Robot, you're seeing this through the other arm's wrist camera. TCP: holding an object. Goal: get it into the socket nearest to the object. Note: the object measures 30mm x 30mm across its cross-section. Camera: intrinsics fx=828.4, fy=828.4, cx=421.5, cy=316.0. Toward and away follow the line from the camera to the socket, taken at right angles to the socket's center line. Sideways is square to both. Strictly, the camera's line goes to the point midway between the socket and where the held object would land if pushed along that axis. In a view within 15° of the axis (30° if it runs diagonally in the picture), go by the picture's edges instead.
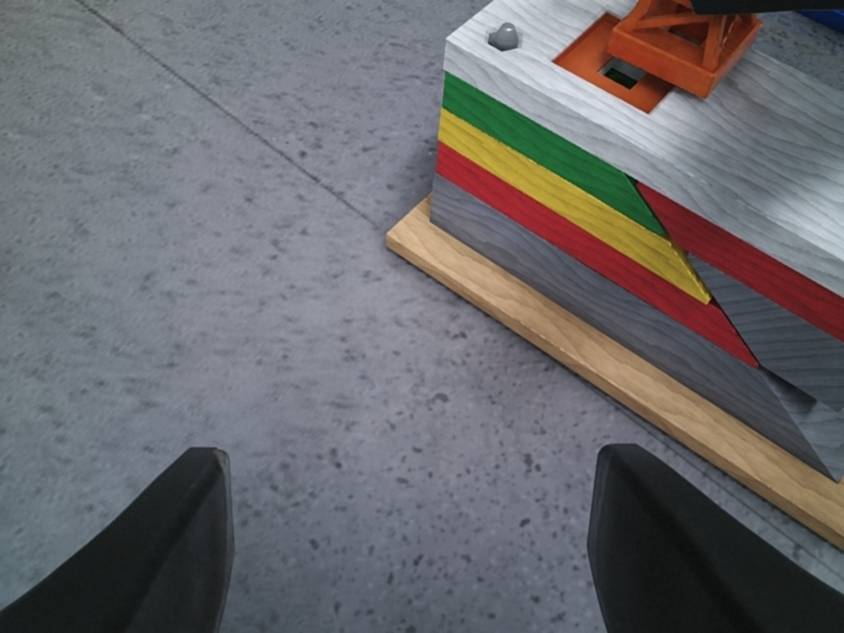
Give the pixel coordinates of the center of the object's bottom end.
(679, 49)

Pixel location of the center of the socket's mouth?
(627, 56)

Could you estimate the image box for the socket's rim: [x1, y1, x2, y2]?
[547, 4, 705, 114]

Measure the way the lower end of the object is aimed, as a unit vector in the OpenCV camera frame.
[-0.03, 0.57, 0.82]

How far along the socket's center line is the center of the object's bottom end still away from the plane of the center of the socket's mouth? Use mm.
2 mm

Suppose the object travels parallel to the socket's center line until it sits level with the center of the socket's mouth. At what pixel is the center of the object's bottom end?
(677, 55)

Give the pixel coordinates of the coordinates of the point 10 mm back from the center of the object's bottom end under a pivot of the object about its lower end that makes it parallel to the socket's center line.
(692, 18)

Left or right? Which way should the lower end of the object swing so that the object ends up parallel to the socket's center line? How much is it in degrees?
Left, 2°

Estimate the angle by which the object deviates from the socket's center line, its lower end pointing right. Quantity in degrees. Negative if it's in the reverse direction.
2

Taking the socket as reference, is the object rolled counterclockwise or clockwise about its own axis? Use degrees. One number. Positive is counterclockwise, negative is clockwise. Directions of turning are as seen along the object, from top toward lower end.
1

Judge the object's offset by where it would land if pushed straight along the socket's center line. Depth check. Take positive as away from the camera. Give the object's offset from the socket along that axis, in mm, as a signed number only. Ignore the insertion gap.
+7

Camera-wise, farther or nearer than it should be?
Farther
